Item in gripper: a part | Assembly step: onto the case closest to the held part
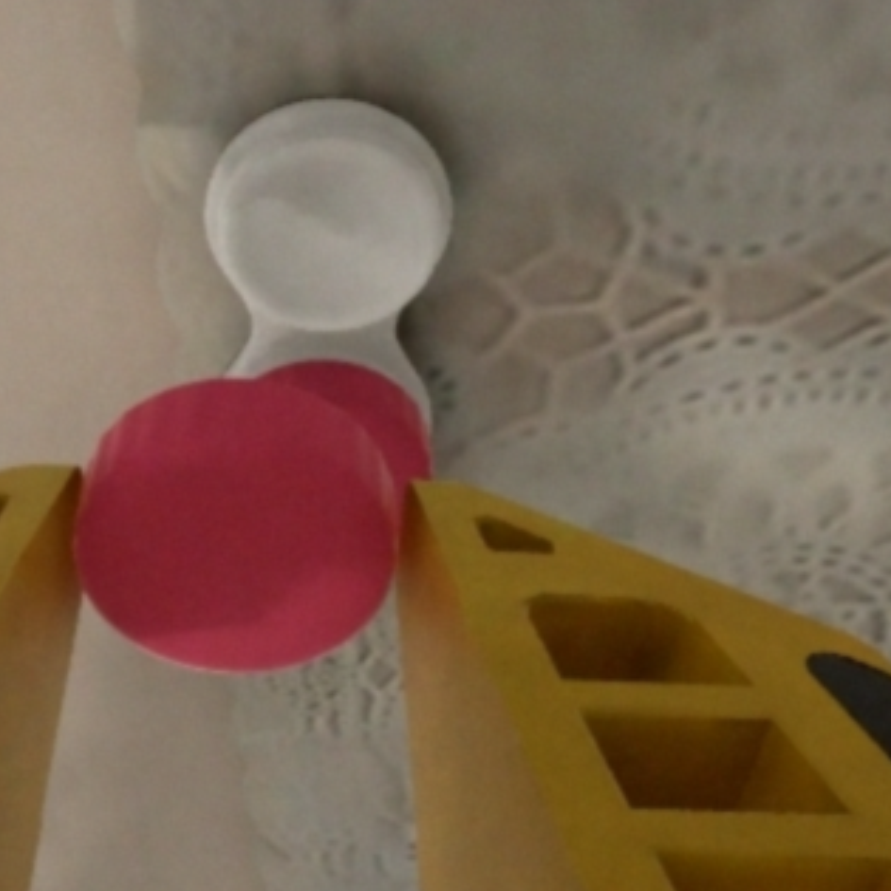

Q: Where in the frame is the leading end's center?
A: (238, 500)
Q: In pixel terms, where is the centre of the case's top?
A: (329, 241)
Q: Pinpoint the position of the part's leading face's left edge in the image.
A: (84, 499)
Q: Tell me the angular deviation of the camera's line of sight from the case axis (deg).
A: 30.2
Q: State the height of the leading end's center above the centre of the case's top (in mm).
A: 35
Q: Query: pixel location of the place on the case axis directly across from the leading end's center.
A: (342, 437)
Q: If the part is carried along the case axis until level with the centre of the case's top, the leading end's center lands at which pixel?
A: (250, 294)
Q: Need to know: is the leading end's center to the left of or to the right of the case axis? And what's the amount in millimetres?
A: 9 mm left
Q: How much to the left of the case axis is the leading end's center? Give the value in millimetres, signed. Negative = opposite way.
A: 9
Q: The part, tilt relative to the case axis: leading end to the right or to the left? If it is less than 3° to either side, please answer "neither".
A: neither
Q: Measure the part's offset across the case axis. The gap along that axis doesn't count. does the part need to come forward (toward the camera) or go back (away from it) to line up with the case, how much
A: forward, 7 mm
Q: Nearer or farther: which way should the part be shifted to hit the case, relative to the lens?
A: Nearer
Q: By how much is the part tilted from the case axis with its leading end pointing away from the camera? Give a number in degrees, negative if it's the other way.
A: 0.2
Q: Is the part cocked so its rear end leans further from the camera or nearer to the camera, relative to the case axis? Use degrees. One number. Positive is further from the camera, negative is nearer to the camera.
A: -0.2
